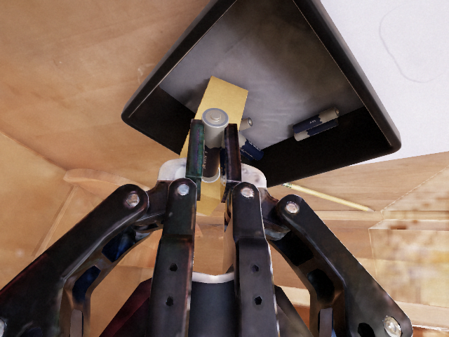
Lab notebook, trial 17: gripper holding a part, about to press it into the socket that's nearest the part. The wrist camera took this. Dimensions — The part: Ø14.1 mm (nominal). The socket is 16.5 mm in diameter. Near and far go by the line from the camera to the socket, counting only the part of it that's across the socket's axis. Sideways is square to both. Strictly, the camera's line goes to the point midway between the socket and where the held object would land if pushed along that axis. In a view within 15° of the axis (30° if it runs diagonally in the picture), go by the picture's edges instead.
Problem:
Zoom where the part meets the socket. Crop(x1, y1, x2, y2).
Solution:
crop(170, 100, 270, 200)
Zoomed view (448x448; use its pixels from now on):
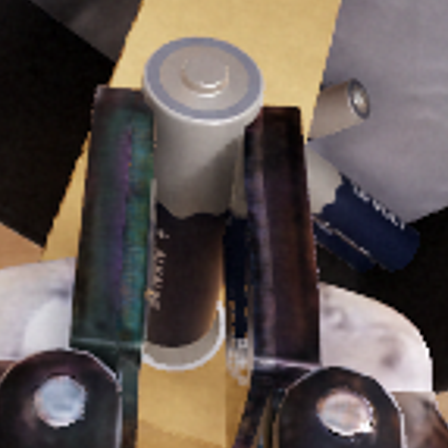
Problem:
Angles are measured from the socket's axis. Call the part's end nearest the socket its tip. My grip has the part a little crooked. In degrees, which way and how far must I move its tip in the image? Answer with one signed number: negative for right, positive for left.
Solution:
9.7°
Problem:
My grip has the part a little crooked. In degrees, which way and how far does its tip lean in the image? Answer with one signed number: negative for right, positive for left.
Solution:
-9.7°
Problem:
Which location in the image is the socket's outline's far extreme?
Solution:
(189, 277)
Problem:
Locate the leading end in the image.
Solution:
(170, 309)
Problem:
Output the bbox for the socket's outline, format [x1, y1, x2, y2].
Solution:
[117, 271, 220, 365]
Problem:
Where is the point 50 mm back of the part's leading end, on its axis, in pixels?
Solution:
(205, 72)
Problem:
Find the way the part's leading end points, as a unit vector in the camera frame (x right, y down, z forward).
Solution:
[-0.14, 0.54, 0.83]
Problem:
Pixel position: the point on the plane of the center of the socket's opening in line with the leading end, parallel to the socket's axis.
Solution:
(166, 316)
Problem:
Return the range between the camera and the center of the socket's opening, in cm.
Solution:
16.1 cm
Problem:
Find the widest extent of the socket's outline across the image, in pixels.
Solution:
106 px
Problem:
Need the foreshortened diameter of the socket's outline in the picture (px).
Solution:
91 px
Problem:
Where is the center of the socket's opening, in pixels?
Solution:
(169, 317)
